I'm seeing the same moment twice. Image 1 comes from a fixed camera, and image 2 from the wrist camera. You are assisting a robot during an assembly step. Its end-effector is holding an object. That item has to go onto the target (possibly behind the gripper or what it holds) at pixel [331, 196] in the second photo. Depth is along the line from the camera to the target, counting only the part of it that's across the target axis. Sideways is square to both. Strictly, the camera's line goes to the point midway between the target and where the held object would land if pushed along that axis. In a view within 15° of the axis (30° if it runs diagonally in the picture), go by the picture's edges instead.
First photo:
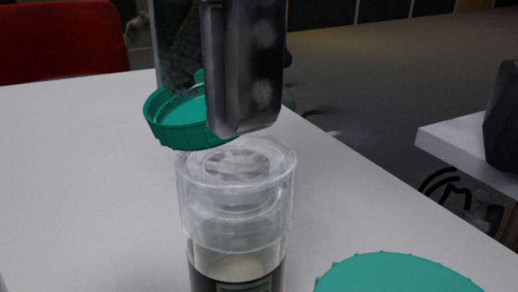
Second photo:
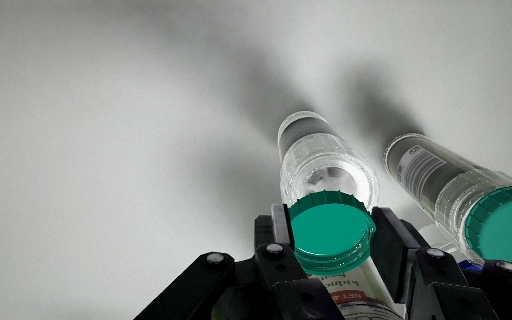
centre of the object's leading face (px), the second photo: [325, 223]
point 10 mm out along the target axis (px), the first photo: [236, 127]
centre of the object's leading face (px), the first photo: [209, 120]
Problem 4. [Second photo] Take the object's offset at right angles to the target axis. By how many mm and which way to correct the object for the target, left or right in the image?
7.5 mm right
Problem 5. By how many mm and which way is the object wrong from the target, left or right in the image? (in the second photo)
7.5 mm left
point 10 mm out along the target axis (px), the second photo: [335, 204]
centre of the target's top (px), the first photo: [236, 151]
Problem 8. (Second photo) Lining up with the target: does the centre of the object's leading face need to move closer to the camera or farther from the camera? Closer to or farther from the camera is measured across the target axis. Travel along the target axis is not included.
closer
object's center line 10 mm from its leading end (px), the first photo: [201, 96]
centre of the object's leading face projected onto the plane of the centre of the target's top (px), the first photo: [211, 152]
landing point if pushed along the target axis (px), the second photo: [321, 211]
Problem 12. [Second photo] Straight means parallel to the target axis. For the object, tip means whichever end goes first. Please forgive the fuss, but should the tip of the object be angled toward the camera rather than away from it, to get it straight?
No
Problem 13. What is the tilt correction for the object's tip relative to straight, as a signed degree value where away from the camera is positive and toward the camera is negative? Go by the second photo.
+13.9°
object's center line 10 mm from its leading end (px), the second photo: [328, 239]
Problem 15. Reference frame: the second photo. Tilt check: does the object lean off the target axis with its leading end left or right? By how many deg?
5.9° right
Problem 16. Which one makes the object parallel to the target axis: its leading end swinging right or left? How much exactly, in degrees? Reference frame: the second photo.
5.9° left
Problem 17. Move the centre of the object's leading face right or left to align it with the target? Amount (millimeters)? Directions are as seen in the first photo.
9.4 mm right
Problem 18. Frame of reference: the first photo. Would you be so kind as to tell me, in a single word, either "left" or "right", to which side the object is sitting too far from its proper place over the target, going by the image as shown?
left
